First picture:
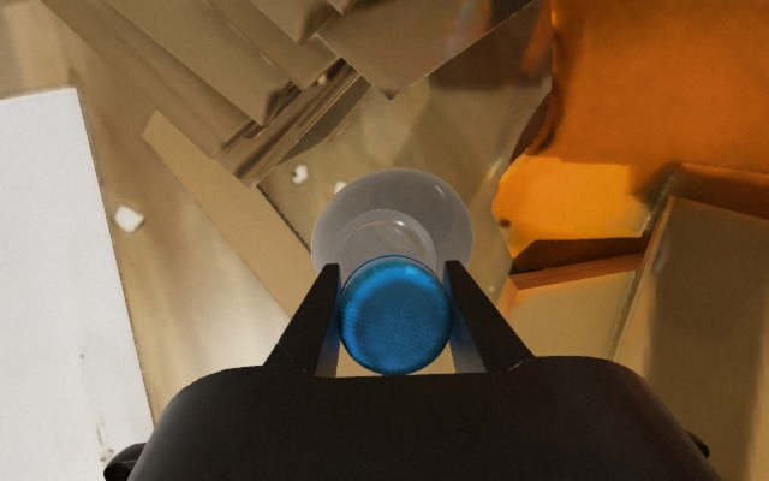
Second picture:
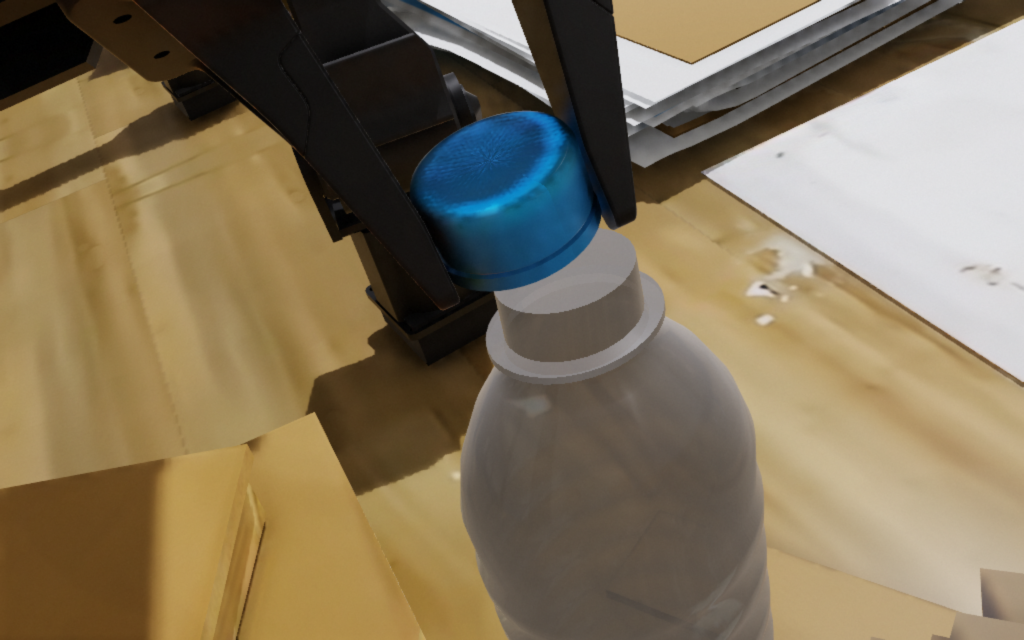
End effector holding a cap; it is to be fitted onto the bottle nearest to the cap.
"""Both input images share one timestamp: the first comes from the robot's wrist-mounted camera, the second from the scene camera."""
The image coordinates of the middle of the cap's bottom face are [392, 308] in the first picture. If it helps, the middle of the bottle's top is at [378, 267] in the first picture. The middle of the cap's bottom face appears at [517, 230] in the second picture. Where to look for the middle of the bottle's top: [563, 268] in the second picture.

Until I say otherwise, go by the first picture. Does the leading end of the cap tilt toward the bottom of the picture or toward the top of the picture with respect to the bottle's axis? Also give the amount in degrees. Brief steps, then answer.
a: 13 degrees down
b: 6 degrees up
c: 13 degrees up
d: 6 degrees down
Leading end at [392, 308]
10 mm back along its center line: [394, 315]
If it were straight, that would be at [391, 318]
The difference has a component of 3.4 px toward the top of the picture
At about 3.5 px/mm, that's 3.4 / 3.5 = 1.0 mm
Its rear end leans asin(1.0 / 10) = 6° that way, so its leading end points toward the bottom of the picture
Final answer: d

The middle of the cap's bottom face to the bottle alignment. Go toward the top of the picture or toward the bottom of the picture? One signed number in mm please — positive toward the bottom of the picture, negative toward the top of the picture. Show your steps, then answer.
Leading end at [392, 308], bottle at [378, 267]
Gap along the axis ≈ 4.1 mm
Pushed straight on, it lands at [393, 304]
Its miss has a component of 36.1 px toward the bottom of the picture
Scale that way ≈ 3.24 px/mm
Offset = 36.1 / 3.24 = 11.1 mm
Final answer: -11.1

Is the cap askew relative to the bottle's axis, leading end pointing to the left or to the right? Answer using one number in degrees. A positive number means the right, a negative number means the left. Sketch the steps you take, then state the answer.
Leading end at [392, 308]
10 mm back along its center line: [394, 315]
If it were straight, that would be at [391, 318]
The difference has a component of 3.3 px to the right
At about 3.63 px/mm, that's 3.3 / 3.63 = 0.9 mm
Its rear end leans asin(0.9 / 10) = 5° that way, so its leading end points to the left
Final answer: -5

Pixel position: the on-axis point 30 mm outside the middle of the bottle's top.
[370, 295]

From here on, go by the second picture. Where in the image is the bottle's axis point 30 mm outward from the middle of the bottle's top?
[521, 118]

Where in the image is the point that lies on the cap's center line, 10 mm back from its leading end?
[499, 188]

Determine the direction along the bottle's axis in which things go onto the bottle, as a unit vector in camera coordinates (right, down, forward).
[0.26, 0.78, 0.57]

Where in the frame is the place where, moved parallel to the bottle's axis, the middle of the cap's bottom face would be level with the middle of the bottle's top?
[522, 249]
